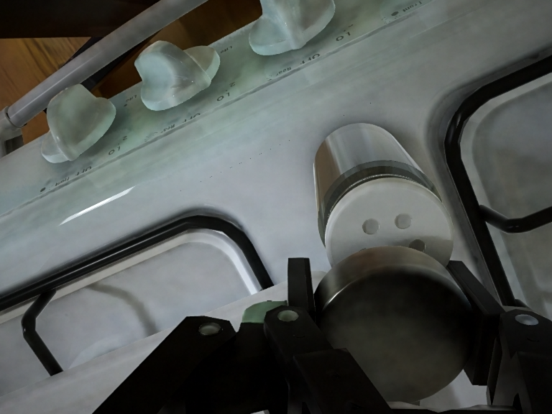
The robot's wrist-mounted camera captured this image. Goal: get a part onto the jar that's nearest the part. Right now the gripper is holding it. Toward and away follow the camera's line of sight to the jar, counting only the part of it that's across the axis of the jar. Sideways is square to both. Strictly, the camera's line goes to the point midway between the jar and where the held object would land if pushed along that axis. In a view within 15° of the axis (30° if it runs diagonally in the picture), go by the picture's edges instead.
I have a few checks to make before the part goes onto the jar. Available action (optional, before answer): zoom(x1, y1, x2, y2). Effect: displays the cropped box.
zoom(160, 74, 500, 414)
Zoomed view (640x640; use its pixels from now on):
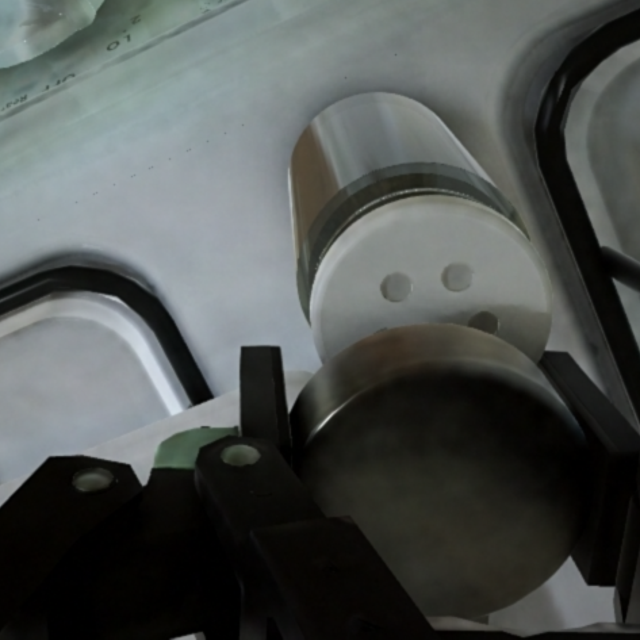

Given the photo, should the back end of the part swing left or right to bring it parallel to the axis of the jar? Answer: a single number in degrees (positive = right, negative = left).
-3

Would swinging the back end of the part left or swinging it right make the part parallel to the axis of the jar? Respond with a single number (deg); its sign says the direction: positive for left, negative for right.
3
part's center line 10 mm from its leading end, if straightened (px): [431, 486]
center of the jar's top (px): [432, 320]
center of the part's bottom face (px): [421, 450]
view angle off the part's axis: 33 degrees
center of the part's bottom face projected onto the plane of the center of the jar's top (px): [409, 407]

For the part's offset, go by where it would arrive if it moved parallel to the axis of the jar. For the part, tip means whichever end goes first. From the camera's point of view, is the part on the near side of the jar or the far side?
The far side.

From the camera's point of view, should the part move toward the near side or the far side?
Toward the near side.
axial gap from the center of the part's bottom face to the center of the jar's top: 13.7 mm

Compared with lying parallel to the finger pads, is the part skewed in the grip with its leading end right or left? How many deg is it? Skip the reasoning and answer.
0 degrees
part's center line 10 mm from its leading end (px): [435, 486]

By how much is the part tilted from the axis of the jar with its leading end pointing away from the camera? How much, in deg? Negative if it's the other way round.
-1
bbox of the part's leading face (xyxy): [280, 321, 562, 567]
